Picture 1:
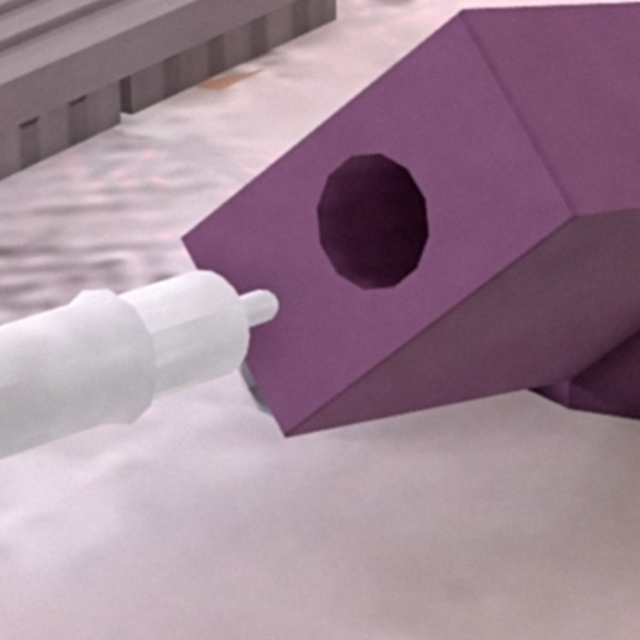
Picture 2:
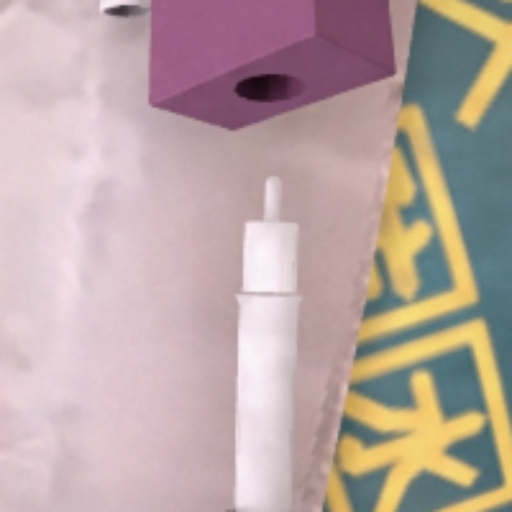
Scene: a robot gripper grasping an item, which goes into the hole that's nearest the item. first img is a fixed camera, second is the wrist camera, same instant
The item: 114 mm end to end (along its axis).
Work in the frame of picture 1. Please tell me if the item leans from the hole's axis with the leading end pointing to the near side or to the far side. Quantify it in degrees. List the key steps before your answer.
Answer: If it were straight, the item would be seen about 37° from end-on
It's seen about 44° from end-on
Its back end leans 44 - 37 = 7° to the far side, so its leading end points to the near side
=> Near side, 7 degrees
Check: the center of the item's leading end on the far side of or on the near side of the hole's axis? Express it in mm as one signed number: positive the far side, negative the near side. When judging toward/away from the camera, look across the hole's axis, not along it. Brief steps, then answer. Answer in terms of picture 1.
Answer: Picture 1: leading end at (272, 302), hole at (372, 221)
Picture 2: leading end at (273, 176), hole at (269, 88)
Let g be the gap along the axis, d the offset away from picture 1's camera, and s the offset downward in picture 1
s ≈ 6.0 mm
In picture 1 it looks 9.7 mm out along the axis: 0.58 g + 0.81 d - 0.01 s = 9.7
In picture 2 it looks 15.6 mm out along the axis: 0.92 g + 0.11 d + 0.37 s = 15.6
Solving: g = 14.3 mm, d = 1.8 mm
=> 1.8
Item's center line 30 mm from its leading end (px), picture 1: (32, 381)
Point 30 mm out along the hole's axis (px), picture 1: (170, 246)
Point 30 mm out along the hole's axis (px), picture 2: (276, 257)
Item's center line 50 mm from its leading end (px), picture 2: (264, 454)
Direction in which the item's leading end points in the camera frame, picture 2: [0.03, -1.00, 0.02]
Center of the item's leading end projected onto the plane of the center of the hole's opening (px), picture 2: (270, 101)
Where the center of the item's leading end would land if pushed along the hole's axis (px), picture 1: (365, 288)
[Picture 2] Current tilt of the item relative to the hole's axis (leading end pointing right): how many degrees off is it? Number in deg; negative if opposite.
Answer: 4
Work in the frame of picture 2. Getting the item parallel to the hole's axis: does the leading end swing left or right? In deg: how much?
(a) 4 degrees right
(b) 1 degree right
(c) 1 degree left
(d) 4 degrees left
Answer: d
